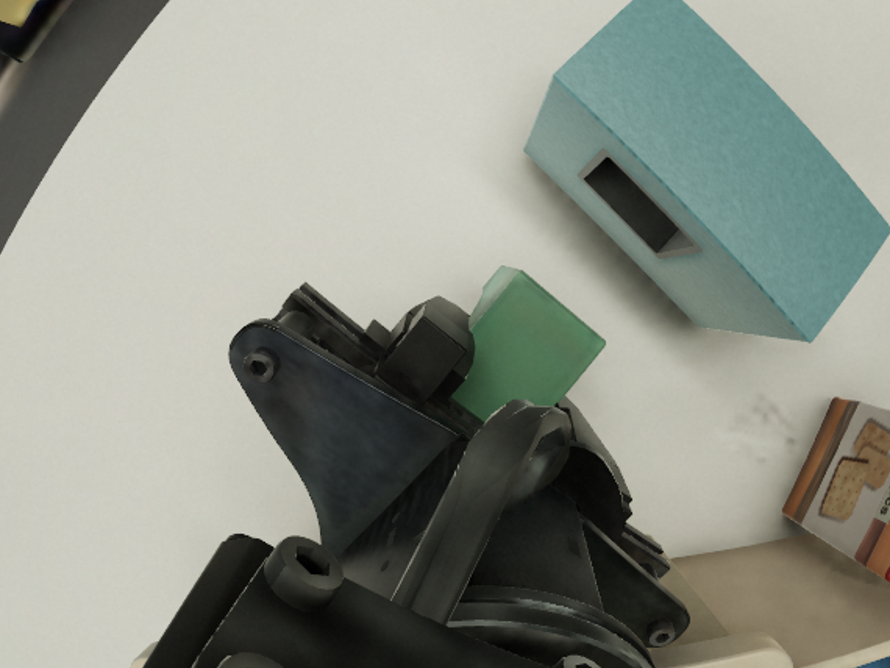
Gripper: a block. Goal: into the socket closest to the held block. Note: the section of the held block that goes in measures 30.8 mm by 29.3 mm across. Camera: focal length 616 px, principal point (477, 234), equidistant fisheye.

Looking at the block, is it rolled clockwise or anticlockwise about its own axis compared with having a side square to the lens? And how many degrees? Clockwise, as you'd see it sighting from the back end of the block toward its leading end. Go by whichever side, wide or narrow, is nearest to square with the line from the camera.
Clockwise, 14°
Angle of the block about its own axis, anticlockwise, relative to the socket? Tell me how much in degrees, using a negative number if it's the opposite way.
-7
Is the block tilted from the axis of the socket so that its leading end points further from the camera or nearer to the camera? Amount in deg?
Nearer, 1°
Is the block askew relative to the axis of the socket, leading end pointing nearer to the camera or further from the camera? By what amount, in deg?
Nearer, 1°
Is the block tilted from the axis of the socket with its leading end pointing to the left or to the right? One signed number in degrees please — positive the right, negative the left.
-5
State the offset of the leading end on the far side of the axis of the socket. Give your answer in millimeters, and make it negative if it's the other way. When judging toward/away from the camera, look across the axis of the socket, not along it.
-4
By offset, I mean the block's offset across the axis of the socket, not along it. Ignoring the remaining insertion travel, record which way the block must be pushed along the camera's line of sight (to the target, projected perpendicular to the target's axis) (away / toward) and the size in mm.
Away, 4 mm
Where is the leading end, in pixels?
(551, 300)
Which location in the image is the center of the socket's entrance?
(634, 209)
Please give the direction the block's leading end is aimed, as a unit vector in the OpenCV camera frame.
[0.64, -0.77, 0.08]
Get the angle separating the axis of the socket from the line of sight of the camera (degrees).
74°
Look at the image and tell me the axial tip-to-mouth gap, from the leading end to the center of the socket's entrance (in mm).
35 mm
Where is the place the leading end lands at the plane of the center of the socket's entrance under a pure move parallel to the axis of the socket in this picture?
(639, 208)
